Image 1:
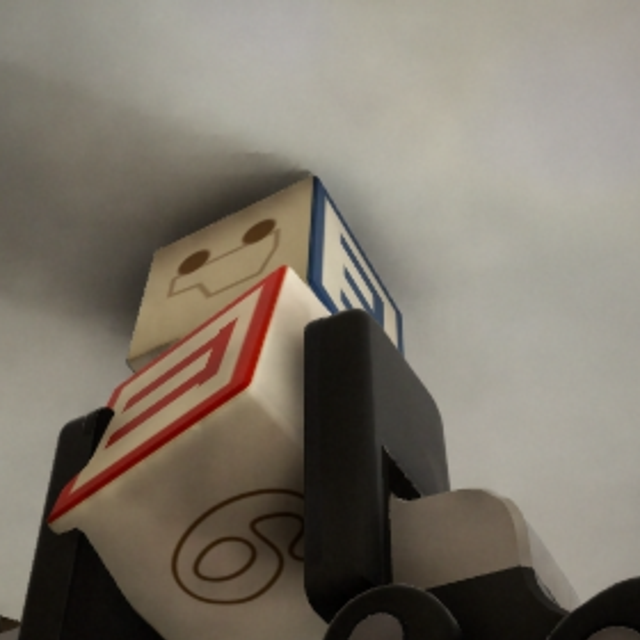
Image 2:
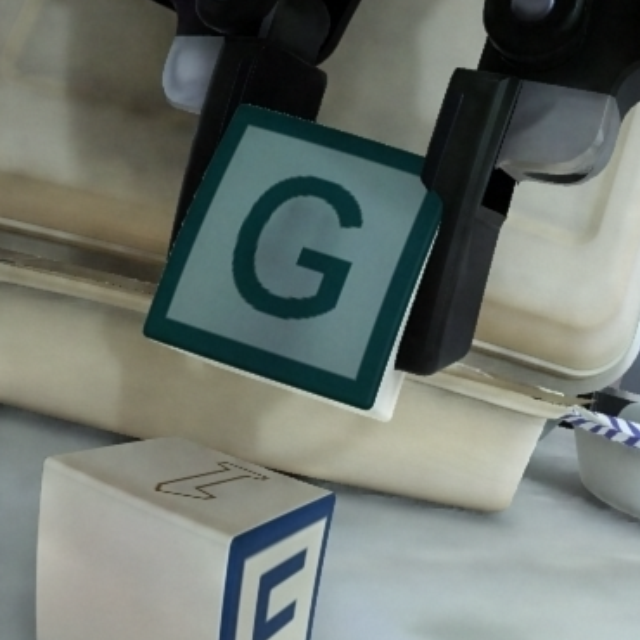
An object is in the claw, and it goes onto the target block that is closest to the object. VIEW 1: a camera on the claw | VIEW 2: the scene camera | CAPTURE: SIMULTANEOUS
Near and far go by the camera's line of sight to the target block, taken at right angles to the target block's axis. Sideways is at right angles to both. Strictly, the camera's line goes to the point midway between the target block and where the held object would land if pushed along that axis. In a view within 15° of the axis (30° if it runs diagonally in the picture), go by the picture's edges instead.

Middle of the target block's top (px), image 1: (267,399)
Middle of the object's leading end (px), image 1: (272,410)
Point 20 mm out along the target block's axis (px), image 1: (258,497)
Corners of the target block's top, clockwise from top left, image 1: (120,362), (310,278), (411,435), (231,502)
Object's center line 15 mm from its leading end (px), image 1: (255,476)
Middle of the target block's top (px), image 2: (197,475)
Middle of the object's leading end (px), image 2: (277,385)
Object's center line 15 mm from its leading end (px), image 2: (316,276)
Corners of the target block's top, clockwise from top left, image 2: (38,454), (173,432), (340,492), (235,540)
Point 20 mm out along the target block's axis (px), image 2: (230,319)
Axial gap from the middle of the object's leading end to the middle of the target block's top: 1.31 cm
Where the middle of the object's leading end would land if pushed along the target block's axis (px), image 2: (257,481)
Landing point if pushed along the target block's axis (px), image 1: (278,350)

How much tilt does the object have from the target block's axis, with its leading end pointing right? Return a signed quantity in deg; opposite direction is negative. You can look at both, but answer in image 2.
-5

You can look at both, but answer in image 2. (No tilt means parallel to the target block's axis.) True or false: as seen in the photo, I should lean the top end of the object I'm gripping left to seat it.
True

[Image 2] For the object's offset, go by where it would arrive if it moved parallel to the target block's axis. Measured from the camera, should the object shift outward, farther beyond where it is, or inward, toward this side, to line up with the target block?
Inward

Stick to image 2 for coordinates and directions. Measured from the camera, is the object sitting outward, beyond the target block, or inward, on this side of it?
Outward

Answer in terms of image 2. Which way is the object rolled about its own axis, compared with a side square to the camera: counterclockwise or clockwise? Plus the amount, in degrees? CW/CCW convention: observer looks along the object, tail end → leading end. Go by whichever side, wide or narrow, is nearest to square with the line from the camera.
Clockwise, 14°

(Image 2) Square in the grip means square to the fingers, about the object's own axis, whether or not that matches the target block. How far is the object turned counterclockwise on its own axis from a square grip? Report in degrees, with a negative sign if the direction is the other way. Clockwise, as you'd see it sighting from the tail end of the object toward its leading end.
13

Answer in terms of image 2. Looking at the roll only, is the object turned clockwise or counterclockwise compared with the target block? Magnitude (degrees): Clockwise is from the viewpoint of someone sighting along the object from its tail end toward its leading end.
Counterclockwise, 12°

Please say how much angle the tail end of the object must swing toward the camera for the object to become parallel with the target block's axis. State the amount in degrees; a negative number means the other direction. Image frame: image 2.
8

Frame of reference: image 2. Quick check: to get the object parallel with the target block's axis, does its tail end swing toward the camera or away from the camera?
Toward

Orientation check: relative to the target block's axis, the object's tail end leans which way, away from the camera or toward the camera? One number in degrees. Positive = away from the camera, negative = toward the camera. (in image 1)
-8

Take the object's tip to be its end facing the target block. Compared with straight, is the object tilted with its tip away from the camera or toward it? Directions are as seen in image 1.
It's tilted with its tip away from the camera.
